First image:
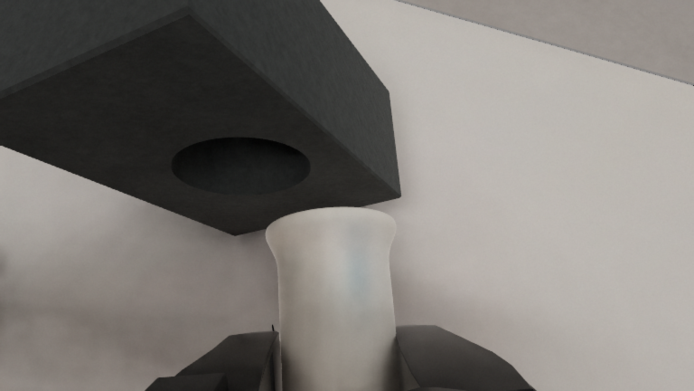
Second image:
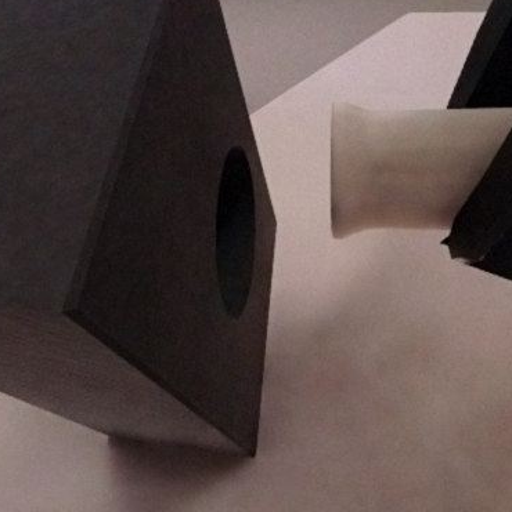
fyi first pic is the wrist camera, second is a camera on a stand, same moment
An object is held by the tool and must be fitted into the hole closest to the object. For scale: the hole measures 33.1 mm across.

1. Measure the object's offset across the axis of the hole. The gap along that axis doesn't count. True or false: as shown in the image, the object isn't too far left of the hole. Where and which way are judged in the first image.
True
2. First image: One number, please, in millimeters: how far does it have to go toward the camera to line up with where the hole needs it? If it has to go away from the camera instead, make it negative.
-4 mm
